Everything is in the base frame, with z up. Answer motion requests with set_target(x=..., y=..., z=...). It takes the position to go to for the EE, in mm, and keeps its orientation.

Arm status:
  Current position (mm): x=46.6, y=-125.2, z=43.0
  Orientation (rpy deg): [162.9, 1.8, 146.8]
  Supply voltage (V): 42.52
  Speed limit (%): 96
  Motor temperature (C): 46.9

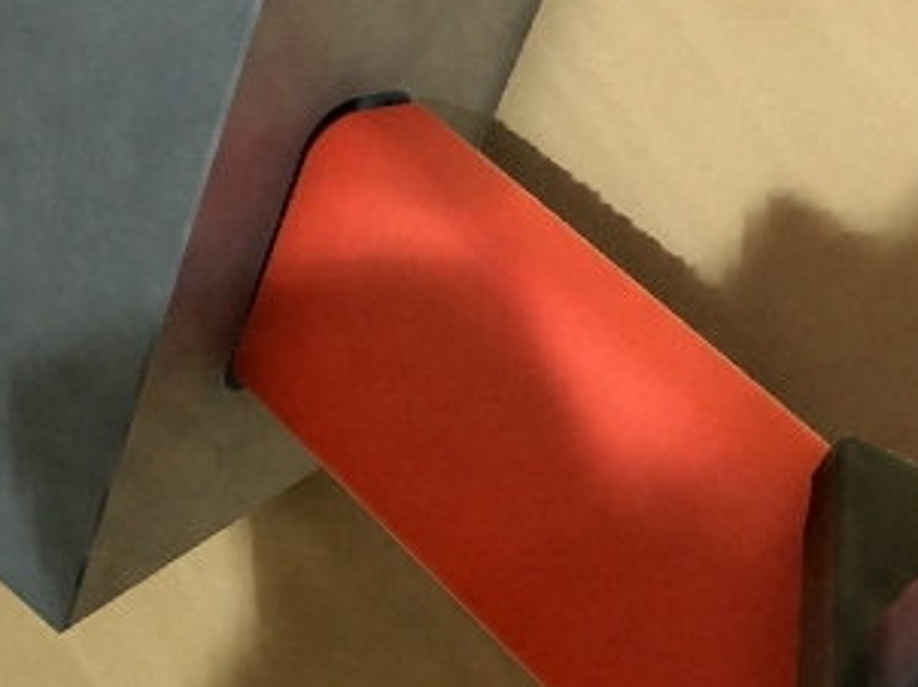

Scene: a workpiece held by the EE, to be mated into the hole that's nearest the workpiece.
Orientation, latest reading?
[162.9, 1.8, 146.8]
